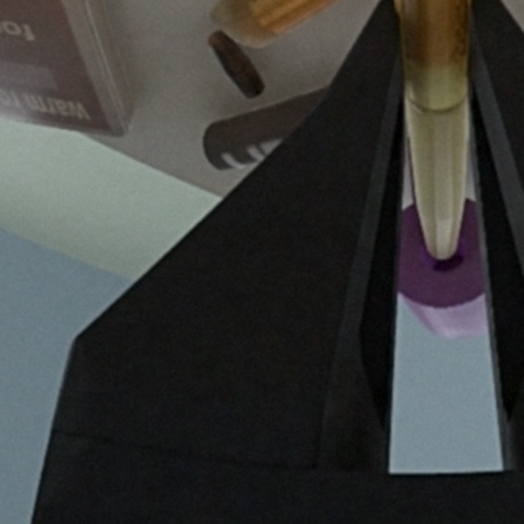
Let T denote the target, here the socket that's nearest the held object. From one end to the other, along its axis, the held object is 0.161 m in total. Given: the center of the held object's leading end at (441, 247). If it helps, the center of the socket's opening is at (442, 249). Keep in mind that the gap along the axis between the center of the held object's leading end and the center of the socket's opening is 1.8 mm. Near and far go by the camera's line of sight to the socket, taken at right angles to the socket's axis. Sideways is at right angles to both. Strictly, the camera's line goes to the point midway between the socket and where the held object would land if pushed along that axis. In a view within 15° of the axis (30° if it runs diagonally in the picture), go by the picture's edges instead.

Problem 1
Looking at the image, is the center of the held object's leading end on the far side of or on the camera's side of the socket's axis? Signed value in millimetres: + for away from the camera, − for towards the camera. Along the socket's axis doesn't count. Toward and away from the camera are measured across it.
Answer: 0
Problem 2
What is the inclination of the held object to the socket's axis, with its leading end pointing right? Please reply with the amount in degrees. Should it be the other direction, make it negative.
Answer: -6
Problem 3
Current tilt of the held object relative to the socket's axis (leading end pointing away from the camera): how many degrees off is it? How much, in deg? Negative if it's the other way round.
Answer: 0
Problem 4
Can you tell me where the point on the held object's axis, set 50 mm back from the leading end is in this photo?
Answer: (435, 163)
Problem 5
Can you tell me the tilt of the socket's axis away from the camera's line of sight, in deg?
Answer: 19 degrees
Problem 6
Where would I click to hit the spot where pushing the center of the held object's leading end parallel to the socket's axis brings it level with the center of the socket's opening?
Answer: (442, 249)
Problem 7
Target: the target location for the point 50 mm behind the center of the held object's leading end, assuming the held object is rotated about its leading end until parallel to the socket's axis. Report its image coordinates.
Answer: (410, 172)
